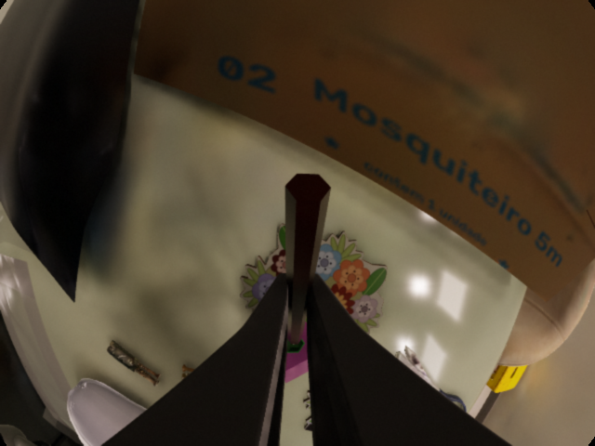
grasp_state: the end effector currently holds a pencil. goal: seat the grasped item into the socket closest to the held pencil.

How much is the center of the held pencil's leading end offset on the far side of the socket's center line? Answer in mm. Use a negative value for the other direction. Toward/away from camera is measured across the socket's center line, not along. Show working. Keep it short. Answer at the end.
Leading end at [293, 343], socket at [293, 343]
Gap along the axis ≈ 1.0 mm
Pushed straight in, it lands at [294, 344]
Its miss has a component of 0.7 px to the near side
Scale that way ≈ 1.57 px/mm
Offset = 0.7 / 1.57 = 0.4 mm
Answer: -0.4
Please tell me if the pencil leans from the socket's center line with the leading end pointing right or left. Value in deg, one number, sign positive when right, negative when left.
-3
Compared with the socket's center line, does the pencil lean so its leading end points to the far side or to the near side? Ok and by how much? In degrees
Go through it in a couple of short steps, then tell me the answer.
If it were straight, the pencil would be seen about 20° from end-on
It's seen about 12° from end-on
Its tail end leans 20 - 12 = 8° to the near side, so its leading end points to the far side
Answer: Far side, 8°
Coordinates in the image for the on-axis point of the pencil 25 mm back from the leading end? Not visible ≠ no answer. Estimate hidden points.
[294, 333]
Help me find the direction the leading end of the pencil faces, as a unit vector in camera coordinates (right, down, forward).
[-0.03, 0.63, 0.78]
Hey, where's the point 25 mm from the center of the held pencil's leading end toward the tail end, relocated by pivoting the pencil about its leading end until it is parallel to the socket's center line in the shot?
[291, 326]
